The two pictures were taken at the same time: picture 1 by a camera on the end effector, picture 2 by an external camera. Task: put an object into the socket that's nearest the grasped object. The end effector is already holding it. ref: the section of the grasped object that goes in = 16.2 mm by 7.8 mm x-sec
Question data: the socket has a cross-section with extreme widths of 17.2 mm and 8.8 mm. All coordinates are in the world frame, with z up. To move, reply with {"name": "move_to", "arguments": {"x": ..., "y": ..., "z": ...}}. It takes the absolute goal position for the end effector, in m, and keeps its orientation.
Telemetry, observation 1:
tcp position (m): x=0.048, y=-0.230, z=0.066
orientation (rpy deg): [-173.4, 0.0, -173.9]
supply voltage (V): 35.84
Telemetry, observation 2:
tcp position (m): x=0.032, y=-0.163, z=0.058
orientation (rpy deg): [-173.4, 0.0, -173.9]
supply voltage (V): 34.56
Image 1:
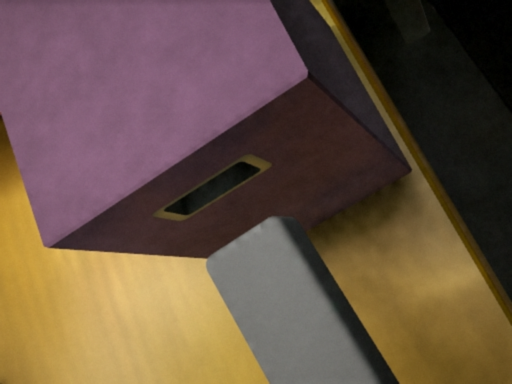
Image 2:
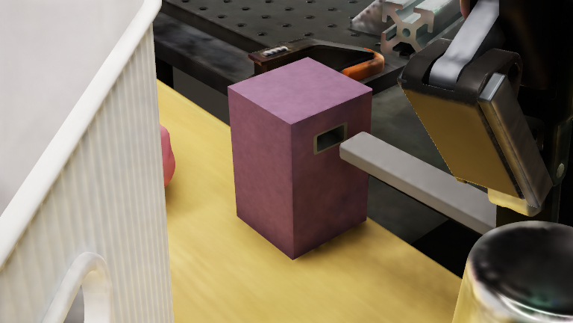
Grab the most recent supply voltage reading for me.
34.56 V
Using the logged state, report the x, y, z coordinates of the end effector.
x=0.032, y=-0.163, z=0.058
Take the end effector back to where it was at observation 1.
{"name": "move_to", "arguments": {"x": 0.048, "y": -0.230, "z": 0.066}}
